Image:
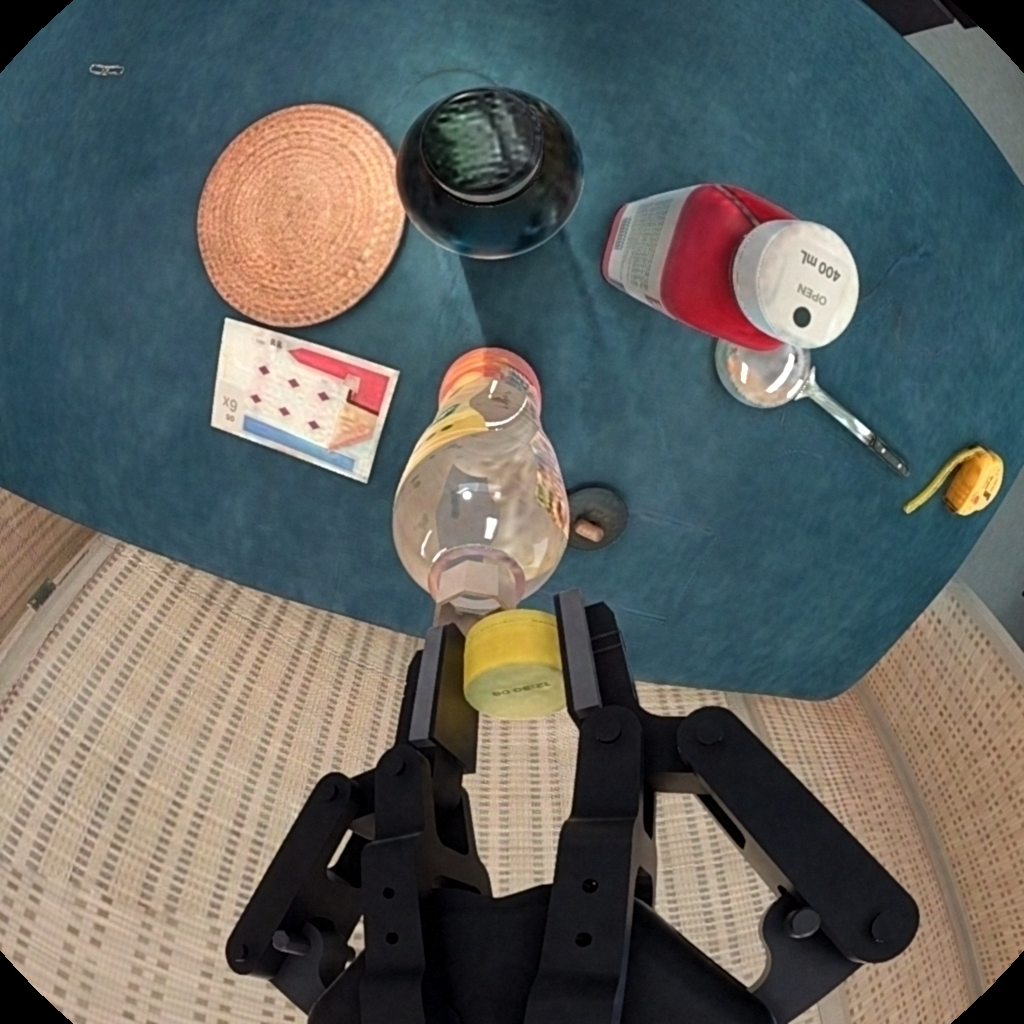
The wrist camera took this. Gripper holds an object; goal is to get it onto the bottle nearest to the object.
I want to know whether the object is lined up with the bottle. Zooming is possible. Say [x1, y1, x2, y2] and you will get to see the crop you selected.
[380, 510, 680, 810]
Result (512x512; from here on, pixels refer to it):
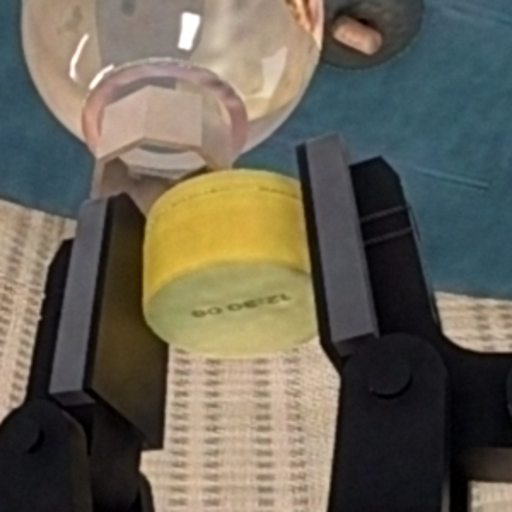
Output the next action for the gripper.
Swing the object's rear end 4° to the near side, pivoting on its leading end. Shift the object 13.2 mm left. Then guide it straight on.
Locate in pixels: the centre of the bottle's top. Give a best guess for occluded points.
(160, 189)
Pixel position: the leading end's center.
(238, 227)
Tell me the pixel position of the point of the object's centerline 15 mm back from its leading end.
(241, 305)
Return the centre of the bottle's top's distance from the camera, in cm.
13.8 cm
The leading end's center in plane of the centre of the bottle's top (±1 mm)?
No
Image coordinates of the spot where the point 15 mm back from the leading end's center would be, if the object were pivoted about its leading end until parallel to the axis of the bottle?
(240, 301)
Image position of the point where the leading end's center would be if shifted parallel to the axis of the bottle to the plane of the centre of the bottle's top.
(237, 189)
